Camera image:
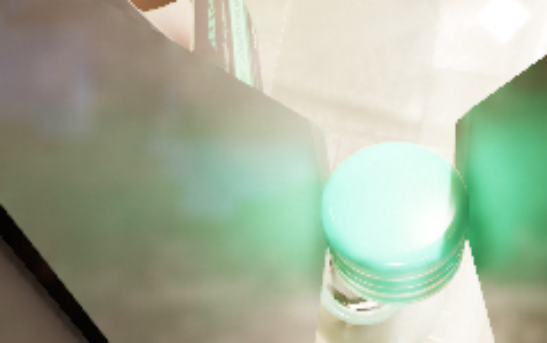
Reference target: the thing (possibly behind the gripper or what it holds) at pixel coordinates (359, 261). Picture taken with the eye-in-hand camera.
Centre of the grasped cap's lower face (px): [396, 243]
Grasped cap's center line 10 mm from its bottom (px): [395, 217]
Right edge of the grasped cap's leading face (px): [464, 242]
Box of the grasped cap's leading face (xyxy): [330, 186, 464, 306]
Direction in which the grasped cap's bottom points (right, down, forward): [0.06, 0.44, 0.90]
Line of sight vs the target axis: 9°
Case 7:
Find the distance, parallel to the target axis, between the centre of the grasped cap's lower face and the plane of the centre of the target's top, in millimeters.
Can't tell exactly from nearly end-on: about 12 to 26 mm. A side view would settle it.
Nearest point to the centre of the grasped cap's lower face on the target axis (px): [352, 247]
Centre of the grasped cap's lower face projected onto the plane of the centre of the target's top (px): [397, 258]
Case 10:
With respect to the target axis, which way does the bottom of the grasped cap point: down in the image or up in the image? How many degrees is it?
16° down
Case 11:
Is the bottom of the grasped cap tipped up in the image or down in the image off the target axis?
Down
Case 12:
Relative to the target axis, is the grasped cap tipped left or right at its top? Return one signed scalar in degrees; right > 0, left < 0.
-1
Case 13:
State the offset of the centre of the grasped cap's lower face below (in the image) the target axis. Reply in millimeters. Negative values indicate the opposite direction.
-1
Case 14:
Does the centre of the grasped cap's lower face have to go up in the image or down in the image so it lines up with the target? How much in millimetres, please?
1 mm down
